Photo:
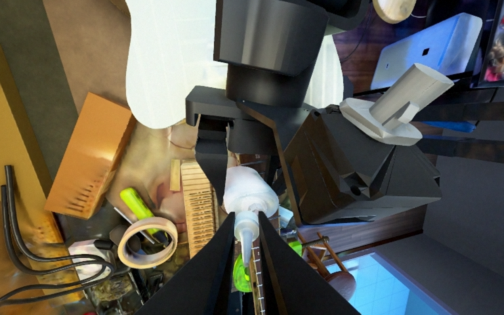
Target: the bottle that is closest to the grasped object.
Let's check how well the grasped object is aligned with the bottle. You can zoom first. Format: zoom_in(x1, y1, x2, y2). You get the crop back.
zoom_in(190, 190, 290, 290)
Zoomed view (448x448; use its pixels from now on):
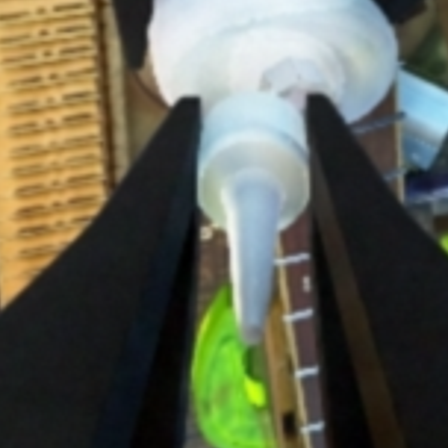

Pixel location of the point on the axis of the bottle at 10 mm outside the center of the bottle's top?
[322, 153]

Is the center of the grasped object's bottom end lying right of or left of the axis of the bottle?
Left

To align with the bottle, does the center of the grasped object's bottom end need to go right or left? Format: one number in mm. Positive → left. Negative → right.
-8.7

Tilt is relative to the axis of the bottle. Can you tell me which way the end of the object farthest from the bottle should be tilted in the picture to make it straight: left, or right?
Right

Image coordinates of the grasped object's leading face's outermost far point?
[272, 188]

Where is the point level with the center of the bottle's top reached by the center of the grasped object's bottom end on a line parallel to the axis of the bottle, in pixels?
[247, 123]

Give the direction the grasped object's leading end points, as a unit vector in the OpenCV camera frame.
[-0.02, -0.17, 0.99]

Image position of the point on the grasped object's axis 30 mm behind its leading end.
[251, 295]

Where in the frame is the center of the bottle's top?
[304, 114]

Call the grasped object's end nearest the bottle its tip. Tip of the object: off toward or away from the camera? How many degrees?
Away, 7°

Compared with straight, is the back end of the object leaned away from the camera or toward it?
Toward the camera

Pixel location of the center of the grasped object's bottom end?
[253, 141]

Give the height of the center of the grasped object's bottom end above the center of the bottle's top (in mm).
4.9 mm
